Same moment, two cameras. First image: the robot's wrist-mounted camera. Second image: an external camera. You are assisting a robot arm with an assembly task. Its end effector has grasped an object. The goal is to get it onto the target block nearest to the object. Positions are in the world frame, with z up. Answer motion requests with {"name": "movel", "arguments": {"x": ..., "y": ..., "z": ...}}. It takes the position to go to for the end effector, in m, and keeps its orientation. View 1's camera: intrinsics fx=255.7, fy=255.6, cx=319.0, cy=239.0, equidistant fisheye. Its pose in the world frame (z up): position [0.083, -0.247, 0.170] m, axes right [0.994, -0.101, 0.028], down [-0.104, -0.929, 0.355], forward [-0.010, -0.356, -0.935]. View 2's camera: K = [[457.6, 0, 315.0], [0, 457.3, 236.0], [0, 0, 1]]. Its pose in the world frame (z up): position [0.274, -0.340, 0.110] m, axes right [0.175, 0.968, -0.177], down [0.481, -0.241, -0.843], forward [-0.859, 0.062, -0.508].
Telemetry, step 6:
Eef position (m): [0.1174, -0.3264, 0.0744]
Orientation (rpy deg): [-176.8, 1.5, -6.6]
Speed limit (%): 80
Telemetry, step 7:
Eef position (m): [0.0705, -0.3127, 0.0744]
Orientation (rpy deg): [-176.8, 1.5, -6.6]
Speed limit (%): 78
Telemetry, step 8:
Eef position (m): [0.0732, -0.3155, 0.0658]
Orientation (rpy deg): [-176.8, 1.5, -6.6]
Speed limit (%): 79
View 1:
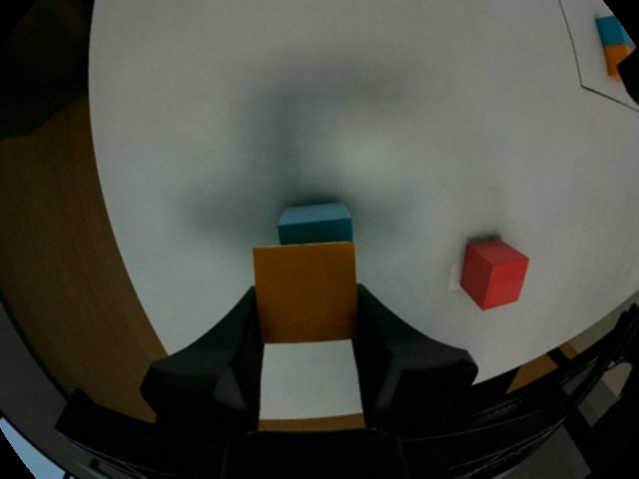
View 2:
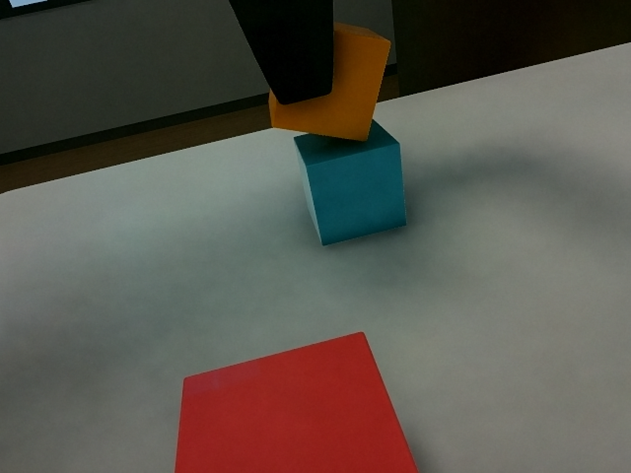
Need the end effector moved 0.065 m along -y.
{"name": "movel", "arguments": {"x": 0.0732, "y": -0.3805, "z": 0.0658}}

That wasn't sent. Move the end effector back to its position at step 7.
{"name": "movel", "arguments": {"x": 0.0705, "y": -0.3127, "z": 0.0744}}

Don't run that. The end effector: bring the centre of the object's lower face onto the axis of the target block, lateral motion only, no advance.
{"name": "movel", "arguments": {"x": 0.0800, "y": -0.3055, "z": 0.0658}}
